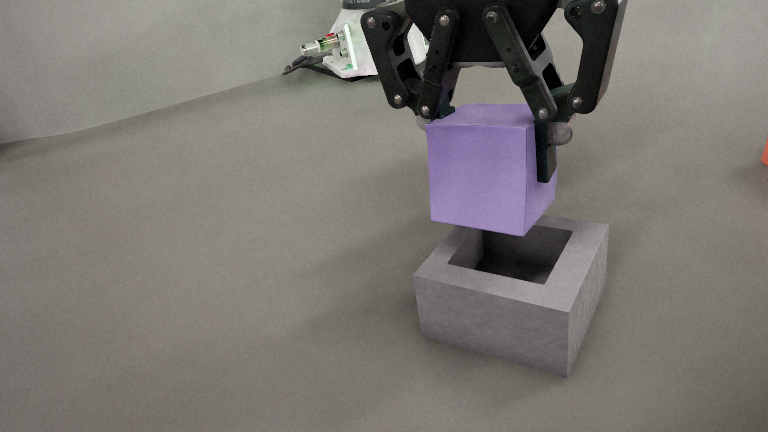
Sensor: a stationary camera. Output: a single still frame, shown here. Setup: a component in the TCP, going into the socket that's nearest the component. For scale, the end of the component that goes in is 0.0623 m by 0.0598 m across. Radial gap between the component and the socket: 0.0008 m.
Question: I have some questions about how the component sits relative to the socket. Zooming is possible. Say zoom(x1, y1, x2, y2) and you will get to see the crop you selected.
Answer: zoom(310, 30, 630, 350)
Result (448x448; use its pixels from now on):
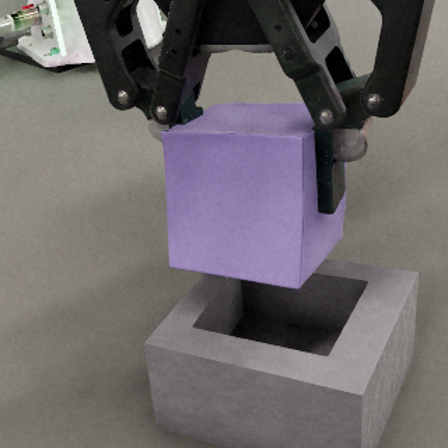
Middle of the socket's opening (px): [280, 304]
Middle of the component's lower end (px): [256, 253]
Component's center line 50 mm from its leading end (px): [255, 146]
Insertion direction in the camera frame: [0.15, 0.86, 0.49]
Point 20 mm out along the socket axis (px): [278, 266]
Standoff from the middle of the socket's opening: 22.8 mm
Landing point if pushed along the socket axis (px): [258, 295]
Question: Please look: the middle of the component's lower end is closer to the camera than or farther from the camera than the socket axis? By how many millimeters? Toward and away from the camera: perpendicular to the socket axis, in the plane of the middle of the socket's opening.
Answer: Farther, 8.3 mm
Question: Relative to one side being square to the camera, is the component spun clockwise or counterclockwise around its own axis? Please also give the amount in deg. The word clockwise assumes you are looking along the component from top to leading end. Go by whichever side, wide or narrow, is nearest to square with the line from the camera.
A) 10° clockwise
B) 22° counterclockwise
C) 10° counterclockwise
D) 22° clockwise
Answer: D
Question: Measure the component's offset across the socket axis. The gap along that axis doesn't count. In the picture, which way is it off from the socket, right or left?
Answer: left
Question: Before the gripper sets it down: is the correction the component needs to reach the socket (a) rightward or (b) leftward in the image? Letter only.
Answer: a
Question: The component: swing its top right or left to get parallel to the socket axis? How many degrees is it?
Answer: Left, 3°
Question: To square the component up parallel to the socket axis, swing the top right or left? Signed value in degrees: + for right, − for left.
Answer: -3
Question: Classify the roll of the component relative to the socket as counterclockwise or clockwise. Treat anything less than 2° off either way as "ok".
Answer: ok
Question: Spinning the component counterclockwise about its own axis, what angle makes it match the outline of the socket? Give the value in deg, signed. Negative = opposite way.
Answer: 0
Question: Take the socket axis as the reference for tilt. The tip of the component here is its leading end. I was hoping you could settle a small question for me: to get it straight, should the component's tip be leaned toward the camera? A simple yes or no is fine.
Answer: No
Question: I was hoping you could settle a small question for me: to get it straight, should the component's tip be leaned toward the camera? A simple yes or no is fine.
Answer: No
